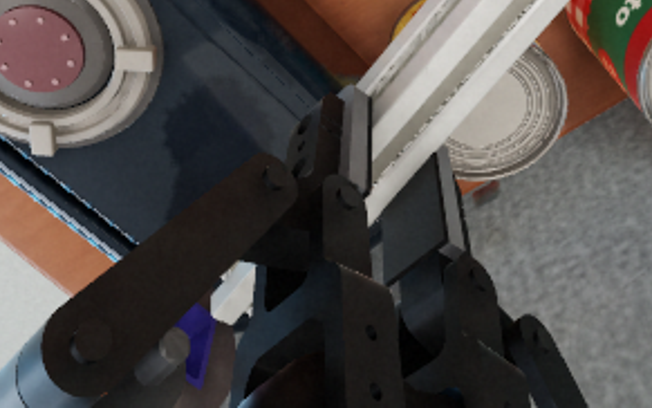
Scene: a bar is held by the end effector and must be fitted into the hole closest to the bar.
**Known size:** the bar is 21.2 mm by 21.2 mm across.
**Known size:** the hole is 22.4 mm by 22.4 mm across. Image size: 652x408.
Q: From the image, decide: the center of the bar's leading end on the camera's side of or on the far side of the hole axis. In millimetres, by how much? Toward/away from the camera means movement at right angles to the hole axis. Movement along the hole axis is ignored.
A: Camera's side, 8 mm

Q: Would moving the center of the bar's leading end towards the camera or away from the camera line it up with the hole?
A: Away

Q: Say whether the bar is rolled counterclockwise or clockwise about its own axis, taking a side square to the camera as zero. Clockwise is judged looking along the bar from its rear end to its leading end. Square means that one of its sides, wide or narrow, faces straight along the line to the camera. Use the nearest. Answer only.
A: Counterclockwise

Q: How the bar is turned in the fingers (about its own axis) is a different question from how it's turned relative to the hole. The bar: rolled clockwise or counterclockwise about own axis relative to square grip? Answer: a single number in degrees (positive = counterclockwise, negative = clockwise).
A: 8

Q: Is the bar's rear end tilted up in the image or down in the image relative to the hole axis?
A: Up

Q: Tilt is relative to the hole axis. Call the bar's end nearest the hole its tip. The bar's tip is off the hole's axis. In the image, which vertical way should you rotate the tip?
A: Up

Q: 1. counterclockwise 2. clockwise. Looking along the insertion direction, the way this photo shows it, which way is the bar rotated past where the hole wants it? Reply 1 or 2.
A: 1

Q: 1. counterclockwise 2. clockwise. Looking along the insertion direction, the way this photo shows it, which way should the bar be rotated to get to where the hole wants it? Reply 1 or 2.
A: 2

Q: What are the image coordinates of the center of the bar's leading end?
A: (239, 297)

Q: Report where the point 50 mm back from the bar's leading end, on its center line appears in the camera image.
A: (340, 180)

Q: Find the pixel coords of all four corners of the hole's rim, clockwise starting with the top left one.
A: (164, 282), (211, 320), (197, 381), (144, 341)

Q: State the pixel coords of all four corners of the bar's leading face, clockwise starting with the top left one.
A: (210, 258), (264, 281), (271, 340), (211, 317)

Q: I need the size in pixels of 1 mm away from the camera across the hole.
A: 2.2

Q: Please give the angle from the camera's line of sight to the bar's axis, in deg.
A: 54°

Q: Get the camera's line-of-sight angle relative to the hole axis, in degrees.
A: 49°

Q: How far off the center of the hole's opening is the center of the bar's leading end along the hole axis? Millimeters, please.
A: 32 mm

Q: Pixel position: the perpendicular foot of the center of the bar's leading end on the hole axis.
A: (248, 279)

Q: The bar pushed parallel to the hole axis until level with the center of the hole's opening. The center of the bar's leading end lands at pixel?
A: (169, 350)
